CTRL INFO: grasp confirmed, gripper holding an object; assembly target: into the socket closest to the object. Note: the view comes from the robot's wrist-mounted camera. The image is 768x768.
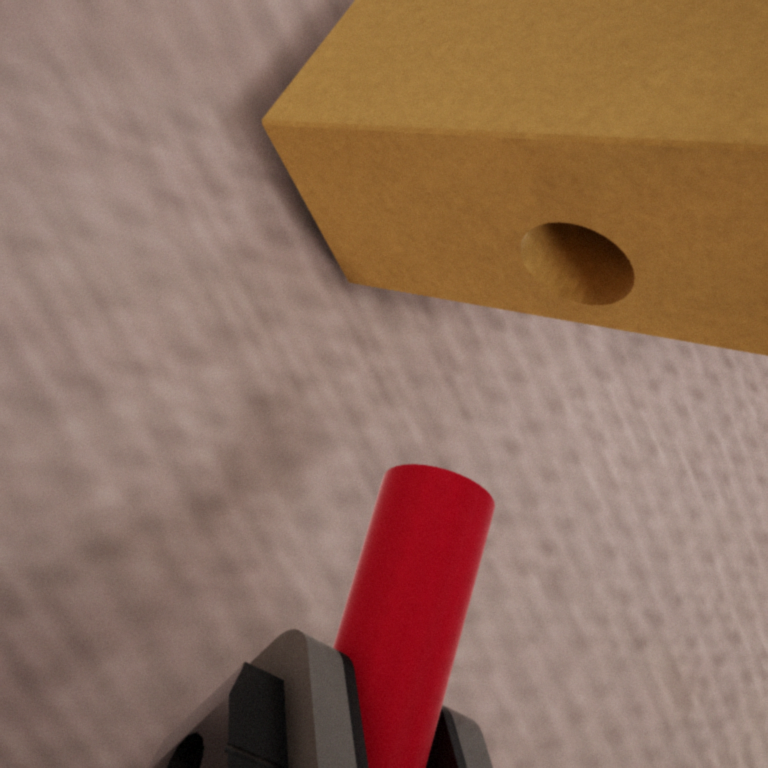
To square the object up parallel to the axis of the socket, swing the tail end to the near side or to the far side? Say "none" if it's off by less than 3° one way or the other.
far side
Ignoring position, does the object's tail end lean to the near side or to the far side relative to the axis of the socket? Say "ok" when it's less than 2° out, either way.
near side
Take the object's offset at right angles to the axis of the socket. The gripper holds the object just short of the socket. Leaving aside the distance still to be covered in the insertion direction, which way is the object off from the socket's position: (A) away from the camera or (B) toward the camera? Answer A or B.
A
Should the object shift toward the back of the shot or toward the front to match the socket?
Toward the front
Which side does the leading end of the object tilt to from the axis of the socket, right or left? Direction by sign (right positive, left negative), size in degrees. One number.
-10
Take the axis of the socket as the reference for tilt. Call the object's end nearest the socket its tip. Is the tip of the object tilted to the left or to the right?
The tip is tilted to the left.
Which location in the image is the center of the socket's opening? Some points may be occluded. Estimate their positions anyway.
(575,265)
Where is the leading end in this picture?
(438,493)
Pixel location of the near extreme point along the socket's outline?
(594,230)
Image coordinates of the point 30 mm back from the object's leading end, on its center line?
(372,729)
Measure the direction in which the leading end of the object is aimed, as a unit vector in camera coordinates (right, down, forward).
[0.28, -0.82, 0.51]
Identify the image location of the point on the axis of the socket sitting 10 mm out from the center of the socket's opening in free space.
(549,319)
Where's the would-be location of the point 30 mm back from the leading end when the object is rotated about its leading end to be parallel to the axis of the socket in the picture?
(326,712)
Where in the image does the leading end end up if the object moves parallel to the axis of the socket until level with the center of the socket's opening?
(545,283)
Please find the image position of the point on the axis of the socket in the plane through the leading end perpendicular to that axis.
(465,486)
